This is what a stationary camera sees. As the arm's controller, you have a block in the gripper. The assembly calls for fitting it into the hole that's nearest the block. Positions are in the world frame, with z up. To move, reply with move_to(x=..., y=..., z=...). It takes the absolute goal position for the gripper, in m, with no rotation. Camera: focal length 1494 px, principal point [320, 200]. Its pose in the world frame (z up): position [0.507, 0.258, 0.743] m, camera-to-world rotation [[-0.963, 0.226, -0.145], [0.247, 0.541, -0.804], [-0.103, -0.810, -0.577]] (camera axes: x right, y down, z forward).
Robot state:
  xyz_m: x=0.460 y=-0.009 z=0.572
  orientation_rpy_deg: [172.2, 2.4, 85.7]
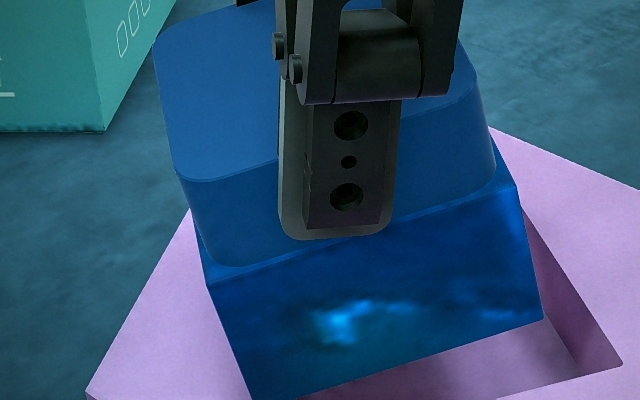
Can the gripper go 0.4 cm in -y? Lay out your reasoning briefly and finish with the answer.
Now at x=0.460 y=-0.009 z=0.572
Move by x=0.000 y=-0.004 z=0.000
x: 0.460 + 0.000 = 0.460
y: -0.009 - 0.004 = -0.013
z: 0.572 + 0.000 = 0.572
So: move_to(x=0.460, y=-0.013, z=0.572)

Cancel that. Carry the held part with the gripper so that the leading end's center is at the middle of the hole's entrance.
move_to(x=0.450, y=-0.001, z=0.565)
